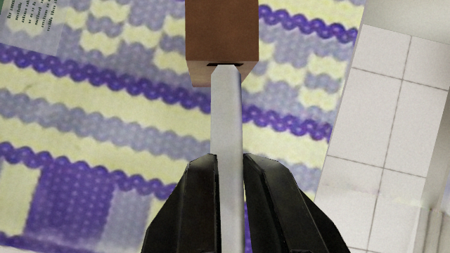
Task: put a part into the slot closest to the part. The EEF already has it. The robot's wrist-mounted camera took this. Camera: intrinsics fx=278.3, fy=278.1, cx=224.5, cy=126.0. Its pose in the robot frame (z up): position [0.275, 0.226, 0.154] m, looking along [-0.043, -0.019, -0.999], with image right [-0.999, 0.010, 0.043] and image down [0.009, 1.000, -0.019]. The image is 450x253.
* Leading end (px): [225, 65]
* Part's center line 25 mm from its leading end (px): [226, 133]
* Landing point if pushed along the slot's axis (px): [225, 64]
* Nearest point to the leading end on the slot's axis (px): [224, 65]
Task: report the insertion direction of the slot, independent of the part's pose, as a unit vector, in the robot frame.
[0.00, -1.00, 0.00]
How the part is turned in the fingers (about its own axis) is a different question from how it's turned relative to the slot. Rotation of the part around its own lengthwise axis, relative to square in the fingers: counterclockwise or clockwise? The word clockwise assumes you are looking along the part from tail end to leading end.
Counterclockwise
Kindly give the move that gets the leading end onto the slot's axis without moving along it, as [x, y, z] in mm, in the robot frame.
[0.4, 0.0, -0.3]
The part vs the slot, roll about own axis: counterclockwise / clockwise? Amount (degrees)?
6° counterclockwise
